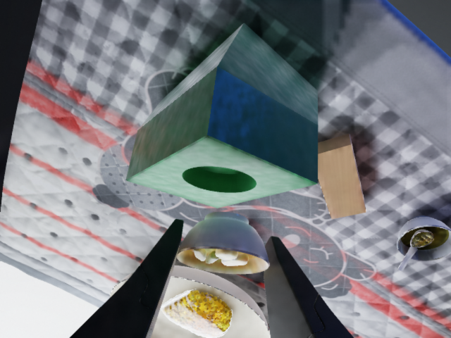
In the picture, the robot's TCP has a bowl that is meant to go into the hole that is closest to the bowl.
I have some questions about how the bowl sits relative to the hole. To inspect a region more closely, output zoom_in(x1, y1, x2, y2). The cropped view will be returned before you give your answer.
zoom_in(140, 110, 330, 300)
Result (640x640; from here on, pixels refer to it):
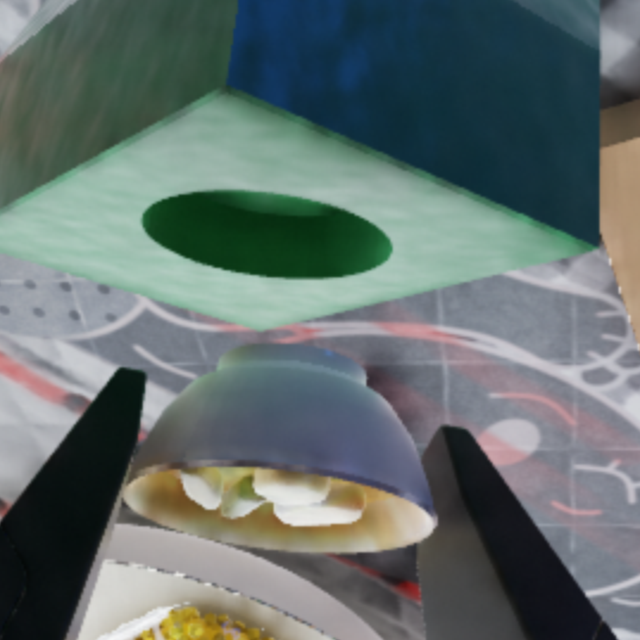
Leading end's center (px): [292, 372]
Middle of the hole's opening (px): [266, 239]
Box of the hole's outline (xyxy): [141, 190, 391, 279]
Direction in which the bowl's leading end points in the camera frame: [0.10, -0.86, 0.50]
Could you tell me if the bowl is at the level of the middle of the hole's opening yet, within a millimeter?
No
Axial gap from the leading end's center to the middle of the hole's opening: 25 mm
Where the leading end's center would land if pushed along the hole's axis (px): [310, 212]
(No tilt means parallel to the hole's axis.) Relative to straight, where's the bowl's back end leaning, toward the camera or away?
It's leaning toward the camera.
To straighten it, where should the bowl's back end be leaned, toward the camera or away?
It should be leaned away from the camera.
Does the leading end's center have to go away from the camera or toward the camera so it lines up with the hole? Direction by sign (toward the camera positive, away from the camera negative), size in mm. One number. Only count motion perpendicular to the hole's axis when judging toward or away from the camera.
-14
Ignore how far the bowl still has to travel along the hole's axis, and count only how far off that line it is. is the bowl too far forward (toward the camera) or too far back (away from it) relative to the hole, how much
too far forward, 14 mm
